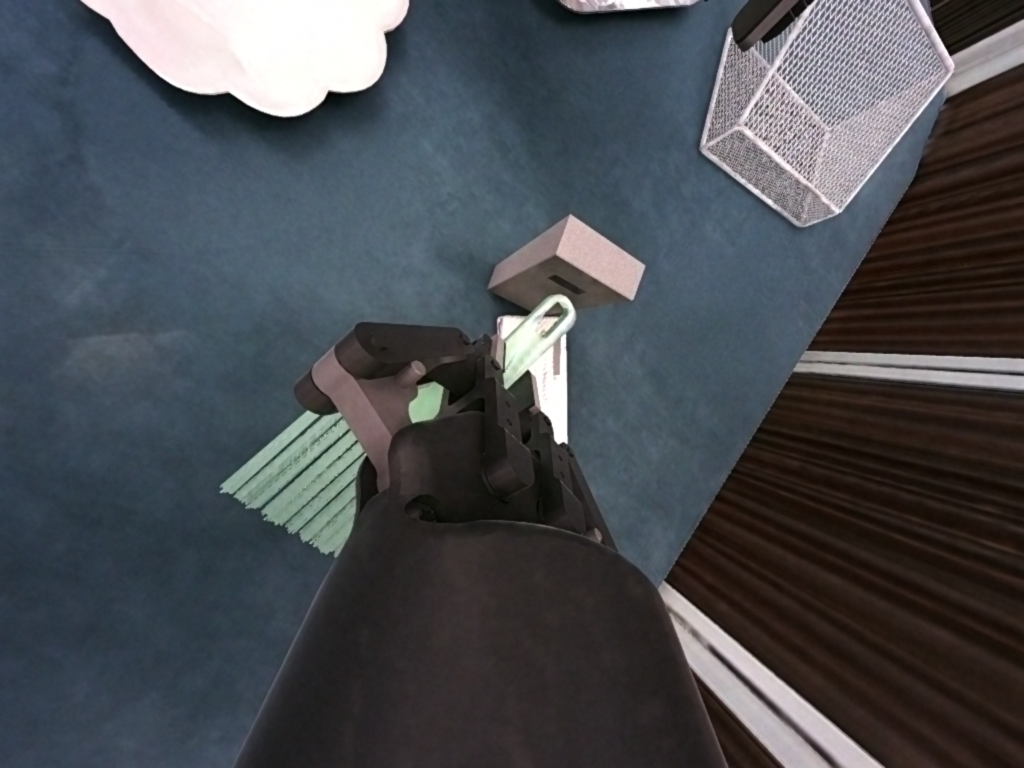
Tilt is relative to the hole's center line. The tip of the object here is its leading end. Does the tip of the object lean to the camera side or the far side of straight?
It leans to the far side, by 4°.
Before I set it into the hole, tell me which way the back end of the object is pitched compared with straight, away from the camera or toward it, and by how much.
Toward the camera by 4°
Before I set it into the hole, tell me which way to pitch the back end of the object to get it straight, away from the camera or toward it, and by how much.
Away from the camera by 4°
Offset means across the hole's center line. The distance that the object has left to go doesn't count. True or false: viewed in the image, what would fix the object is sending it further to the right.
False
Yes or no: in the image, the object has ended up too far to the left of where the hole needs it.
No
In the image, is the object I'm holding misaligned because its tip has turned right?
Yes
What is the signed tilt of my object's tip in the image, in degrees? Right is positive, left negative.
26°
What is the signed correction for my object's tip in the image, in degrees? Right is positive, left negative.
-26°
